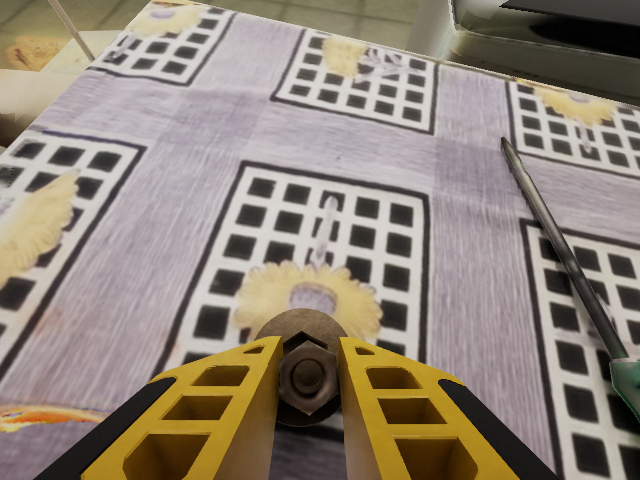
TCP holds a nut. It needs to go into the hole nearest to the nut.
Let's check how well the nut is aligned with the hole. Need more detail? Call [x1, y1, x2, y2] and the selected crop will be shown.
[250, 310, 400, 460]
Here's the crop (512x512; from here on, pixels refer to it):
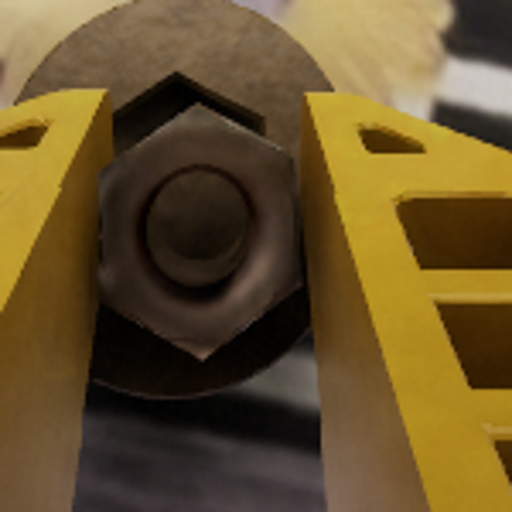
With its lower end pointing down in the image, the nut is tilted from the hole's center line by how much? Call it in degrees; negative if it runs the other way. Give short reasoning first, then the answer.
Lower end at (200, 209)
10 mm back along its center line: (198, 224)
If it were straight, that would be at (203, 210)
The difference has a component of 14.2 px down in the image
At about 11.87 px/mm, that's 14.2 / 11.87 = 1.2 mm
Its tail end leans asin(1.2 / 10) = 7° that way, so its lower end points up in the image
Answer: -7
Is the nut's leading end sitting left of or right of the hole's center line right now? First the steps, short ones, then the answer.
Lower end at (200, 209), hole at (177, 178)
Gap along the axis ≈ 2.4 mm
Pushed straight in, it lands at (200, 209)
Its miss has a component of 23.5 px right
Scale that way ≈ 9.34 px/mm
Offset = 23.5 / 9.34 = 2.5 mm
Answer: right
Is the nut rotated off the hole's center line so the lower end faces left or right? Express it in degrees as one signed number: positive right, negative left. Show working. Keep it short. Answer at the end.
Lower end at (200, 209)
10 mm back along its center line: (198, 224)
If it were straight, that would be at (203, 210)
The difference has a component of 4.4 px left
At about 10.62 px/mm, that's 4.4 / 10.62 = 0.4 mm
Its tail end leans asin(0.4 / 10) = 2° that way, so its lower end points right
Answer: 2
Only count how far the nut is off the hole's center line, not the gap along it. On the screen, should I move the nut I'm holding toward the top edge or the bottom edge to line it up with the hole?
top
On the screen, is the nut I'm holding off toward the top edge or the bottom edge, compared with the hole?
bottom
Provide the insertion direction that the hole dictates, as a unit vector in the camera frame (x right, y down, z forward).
[-0.06, 0.43, 0.90]
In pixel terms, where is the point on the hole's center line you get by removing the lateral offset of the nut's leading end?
(177, 178)
